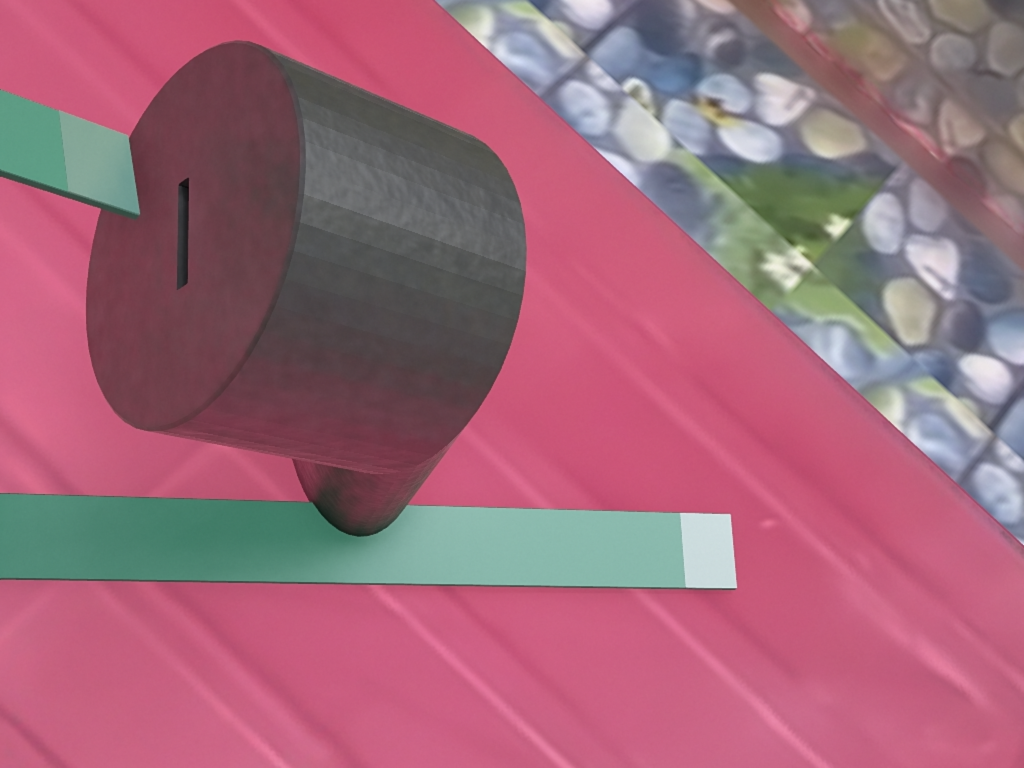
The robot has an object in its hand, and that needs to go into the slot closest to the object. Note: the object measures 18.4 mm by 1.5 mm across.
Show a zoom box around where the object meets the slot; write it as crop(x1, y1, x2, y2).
crop(0, 20, 310, 330)
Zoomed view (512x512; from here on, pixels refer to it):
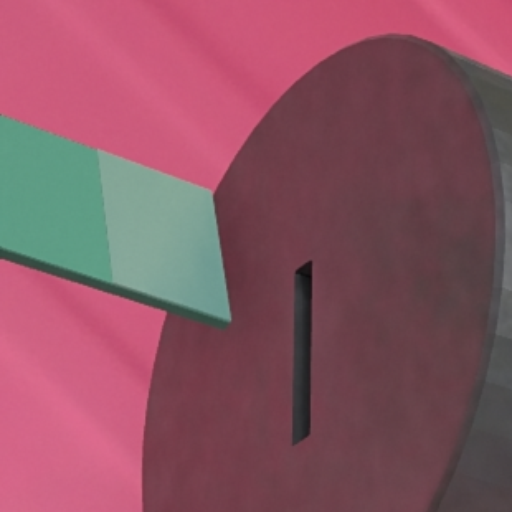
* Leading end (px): (217, 258)
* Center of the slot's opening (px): (302, 351)
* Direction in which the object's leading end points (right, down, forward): [0.71, 0.20, 0.68]
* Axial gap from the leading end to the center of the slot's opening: 8.4 mm
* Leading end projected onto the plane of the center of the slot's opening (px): (289, 281)
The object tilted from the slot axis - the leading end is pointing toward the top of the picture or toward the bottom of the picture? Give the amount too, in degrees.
Down, 1 degree
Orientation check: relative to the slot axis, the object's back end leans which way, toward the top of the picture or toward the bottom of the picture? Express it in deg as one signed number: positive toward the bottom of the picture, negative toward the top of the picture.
-1
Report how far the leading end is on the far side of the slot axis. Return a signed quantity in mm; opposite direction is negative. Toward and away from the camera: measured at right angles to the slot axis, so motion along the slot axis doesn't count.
7.2
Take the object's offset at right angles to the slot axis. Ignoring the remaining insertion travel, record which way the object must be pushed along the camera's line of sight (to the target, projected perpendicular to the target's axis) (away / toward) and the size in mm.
Toward, 7.2 mm
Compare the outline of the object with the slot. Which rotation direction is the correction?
Clockwise
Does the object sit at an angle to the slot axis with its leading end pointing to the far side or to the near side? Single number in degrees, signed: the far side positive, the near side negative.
0
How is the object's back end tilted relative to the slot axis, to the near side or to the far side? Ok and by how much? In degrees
0 degrees
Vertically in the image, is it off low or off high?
High
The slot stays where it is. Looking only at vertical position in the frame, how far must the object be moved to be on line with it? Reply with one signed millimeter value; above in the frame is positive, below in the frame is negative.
-6.6 mm
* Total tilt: 1 degree
